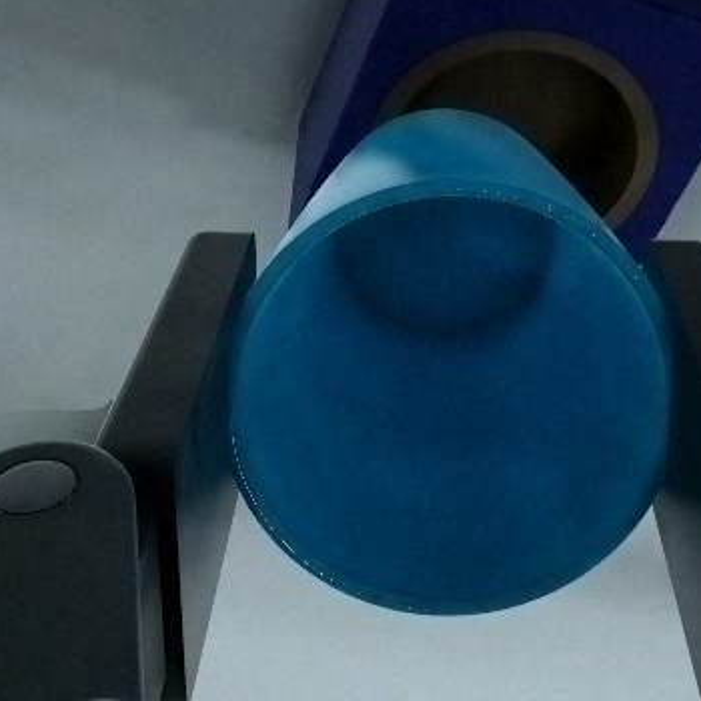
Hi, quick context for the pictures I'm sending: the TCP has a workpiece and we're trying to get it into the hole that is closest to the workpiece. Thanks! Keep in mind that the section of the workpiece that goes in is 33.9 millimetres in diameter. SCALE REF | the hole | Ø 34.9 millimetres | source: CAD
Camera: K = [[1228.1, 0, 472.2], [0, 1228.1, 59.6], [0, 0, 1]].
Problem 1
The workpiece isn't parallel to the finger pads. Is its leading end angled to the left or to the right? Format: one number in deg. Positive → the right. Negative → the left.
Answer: 0
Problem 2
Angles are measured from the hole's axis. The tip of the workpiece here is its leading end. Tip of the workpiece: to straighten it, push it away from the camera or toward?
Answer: Toward
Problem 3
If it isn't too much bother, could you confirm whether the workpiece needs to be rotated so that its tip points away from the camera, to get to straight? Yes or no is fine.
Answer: No
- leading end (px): (443, 223)
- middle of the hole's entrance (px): (513, 156)
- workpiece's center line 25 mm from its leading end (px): (446, 291)
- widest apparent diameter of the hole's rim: 250 px
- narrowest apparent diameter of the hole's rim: 202 px
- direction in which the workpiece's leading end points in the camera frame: [-0.04, -0.16, 0.99]
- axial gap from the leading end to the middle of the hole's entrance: 14.4 mm
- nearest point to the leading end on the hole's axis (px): (523, 221)
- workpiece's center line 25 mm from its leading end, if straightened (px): (452, 365)
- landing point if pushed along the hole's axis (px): (439, 158)
